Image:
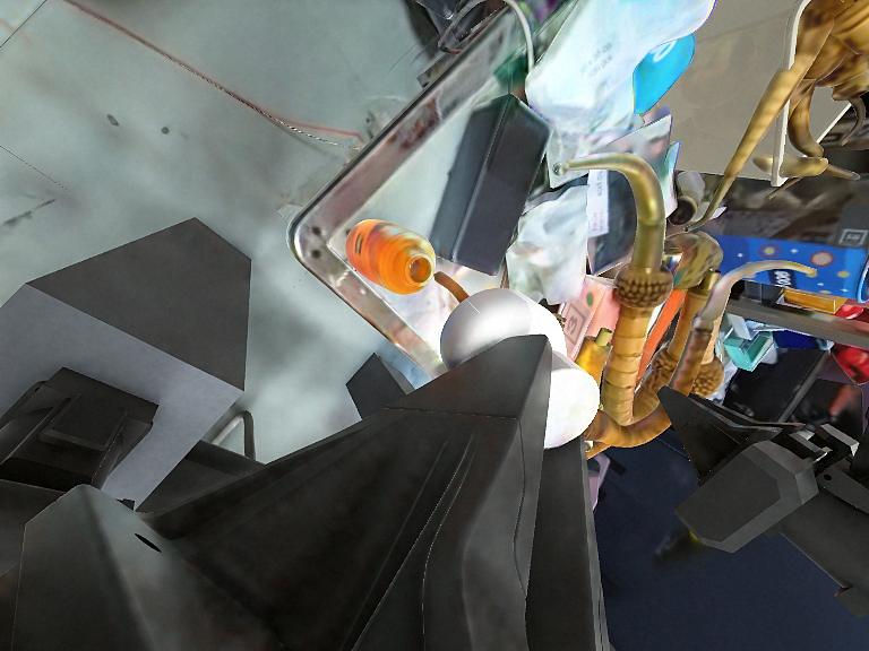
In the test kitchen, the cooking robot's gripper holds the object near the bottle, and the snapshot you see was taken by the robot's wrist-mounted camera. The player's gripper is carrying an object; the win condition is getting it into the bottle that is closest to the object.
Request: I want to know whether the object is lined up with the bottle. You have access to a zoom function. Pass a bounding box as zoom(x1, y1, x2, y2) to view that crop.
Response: zoom(370, 210, 490, 330)
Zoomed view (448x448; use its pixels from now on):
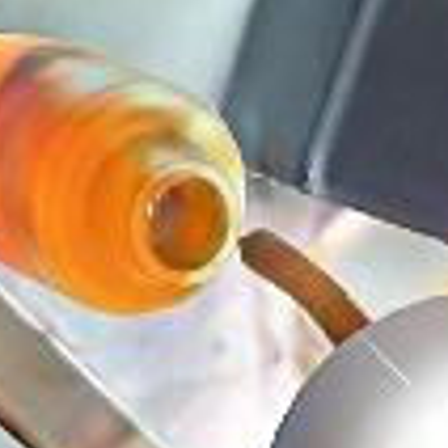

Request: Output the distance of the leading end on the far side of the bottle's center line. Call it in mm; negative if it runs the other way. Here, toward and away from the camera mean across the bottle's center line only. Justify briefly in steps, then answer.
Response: Leading end at [258, 248], bottle at [189, 225]
Gap along the axis ≈ 9.2 mm
Pushed straight in, it lands at [232, 236]
Its miss has a component of 44.7 px further from the camera
Scale that way ≈ 5.42 px/mm
Offset = 44.7 / 5.42 = 8.2 mm
Answer: +8.2

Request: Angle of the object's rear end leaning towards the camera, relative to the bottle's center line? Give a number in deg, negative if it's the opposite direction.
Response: +14

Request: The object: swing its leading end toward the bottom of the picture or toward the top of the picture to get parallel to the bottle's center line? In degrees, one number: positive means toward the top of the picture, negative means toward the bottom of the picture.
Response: -7
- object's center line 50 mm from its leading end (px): [346, 341]
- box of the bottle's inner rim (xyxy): [147, 178, 228, 270]
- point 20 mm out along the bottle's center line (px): [246, 251]
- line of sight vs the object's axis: 18 deg
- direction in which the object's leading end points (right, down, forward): [-0.20, -0.36, 0.91]
